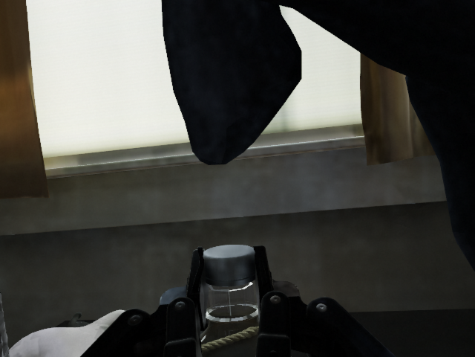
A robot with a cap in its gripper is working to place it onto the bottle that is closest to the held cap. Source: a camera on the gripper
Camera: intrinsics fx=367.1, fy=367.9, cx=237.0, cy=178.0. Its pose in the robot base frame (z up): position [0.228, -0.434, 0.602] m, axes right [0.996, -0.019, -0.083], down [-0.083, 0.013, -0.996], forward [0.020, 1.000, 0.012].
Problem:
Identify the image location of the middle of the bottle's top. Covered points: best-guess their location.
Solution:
(230, 284)

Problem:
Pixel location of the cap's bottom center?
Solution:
(230, 277)

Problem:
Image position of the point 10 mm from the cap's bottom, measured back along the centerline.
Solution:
(229, 258)

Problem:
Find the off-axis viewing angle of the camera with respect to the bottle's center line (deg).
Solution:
75°

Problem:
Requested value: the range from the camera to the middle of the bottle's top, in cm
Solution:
19.8 cm

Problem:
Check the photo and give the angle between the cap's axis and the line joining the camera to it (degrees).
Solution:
71°

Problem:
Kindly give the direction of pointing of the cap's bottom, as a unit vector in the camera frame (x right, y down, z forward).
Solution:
[0.06, 1.00, 0.07]

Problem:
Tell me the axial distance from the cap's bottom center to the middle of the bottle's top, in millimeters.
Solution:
3.1 mm

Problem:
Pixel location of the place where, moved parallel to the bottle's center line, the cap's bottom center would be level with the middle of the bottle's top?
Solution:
(231, 282)

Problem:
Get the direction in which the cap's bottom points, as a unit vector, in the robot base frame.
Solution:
[-0.02, 0.08, -1.00]

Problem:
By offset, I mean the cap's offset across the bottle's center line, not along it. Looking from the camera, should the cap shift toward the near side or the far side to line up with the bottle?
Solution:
Near side

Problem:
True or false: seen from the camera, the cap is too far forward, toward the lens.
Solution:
False

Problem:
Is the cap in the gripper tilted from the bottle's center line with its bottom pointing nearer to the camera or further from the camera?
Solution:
Further

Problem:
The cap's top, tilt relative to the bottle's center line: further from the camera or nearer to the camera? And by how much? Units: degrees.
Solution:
Nearer, 4°

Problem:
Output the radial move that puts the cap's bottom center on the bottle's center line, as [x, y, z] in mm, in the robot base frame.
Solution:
[-0.2, -3.4, 0.0]

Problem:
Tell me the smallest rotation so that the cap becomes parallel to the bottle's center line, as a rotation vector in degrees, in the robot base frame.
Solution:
[-4, -1, 0]

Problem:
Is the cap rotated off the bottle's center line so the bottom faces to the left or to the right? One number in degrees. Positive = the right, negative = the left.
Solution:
-1

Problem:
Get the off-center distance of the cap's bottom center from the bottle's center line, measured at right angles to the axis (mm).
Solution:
3.5 mm
